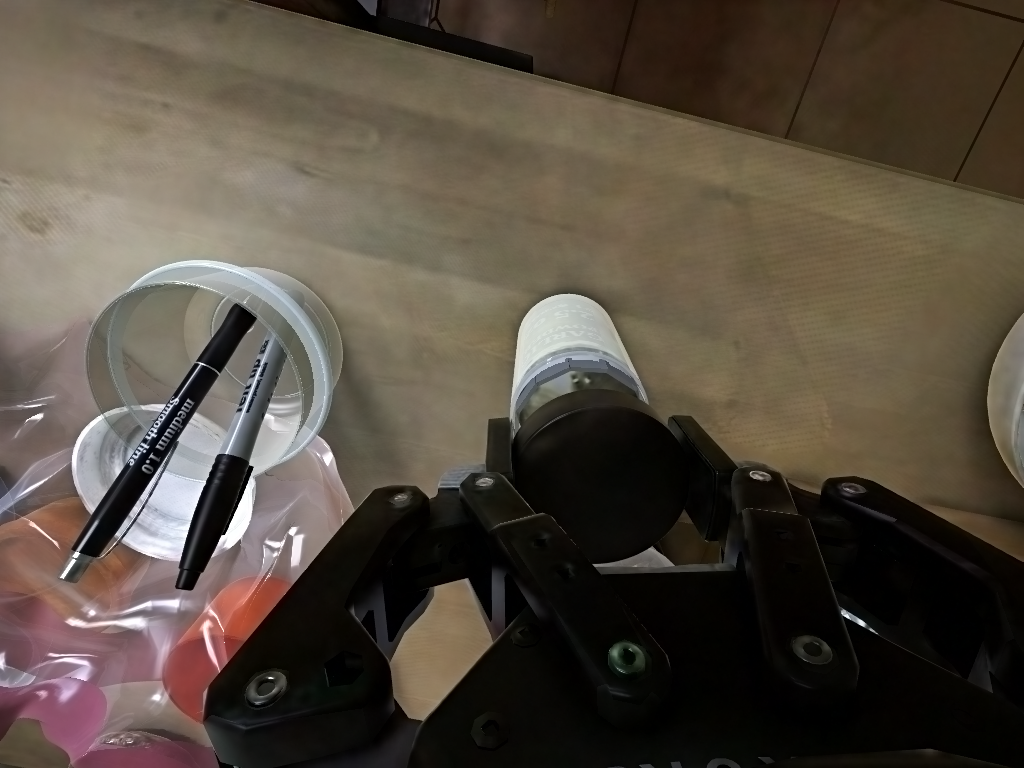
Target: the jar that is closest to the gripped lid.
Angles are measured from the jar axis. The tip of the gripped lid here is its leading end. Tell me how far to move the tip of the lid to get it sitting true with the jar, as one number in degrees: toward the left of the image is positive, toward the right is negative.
-4°

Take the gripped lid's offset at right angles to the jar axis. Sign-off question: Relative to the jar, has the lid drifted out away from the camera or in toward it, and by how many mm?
Out away from the camera, 4.3 mm

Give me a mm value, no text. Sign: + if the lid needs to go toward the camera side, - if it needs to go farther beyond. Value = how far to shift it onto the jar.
4.3
